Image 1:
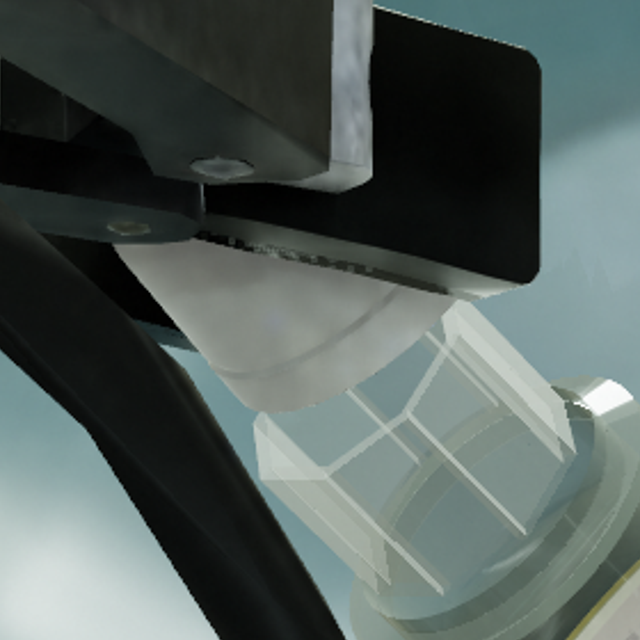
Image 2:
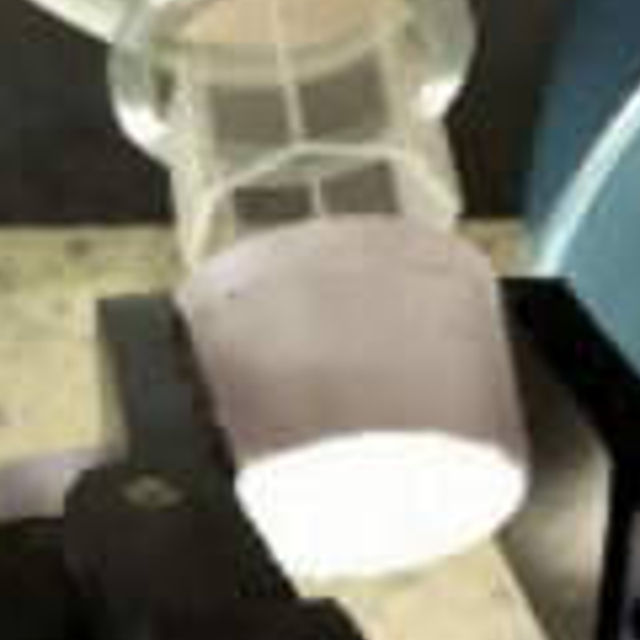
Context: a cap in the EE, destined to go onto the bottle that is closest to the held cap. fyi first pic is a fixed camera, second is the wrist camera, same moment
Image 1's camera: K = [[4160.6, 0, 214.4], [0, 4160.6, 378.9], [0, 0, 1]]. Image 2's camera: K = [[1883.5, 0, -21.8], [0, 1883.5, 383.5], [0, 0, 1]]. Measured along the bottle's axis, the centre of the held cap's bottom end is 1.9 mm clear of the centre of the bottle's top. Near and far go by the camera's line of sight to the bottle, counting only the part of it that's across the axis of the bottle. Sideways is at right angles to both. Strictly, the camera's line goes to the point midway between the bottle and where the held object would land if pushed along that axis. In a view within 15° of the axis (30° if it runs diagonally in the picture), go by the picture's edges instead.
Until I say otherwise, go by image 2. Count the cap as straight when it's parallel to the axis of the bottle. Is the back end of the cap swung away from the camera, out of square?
Yes
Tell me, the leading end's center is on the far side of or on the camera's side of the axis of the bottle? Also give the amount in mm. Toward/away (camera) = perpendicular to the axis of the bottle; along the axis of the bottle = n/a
Far side, 8.7 mm
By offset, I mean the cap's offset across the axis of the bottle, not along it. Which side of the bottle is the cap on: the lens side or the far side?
the far side
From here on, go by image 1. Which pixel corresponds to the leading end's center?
[366, 295]
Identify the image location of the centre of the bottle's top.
[353, 379]
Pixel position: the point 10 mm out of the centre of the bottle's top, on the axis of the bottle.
[281, 305]
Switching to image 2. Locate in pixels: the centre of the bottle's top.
[319, 233]
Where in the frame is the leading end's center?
[328, 310]
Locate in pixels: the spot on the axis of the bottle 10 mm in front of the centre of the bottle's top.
[335, 327]
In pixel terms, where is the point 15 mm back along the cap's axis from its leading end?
[351, 459]
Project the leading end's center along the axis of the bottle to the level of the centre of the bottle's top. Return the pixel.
[325, 293]
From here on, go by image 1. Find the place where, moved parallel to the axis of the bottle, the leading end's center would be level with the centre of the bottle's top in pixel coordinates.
[379, 309]
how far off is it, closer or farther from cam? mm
farther, 6.3 mm
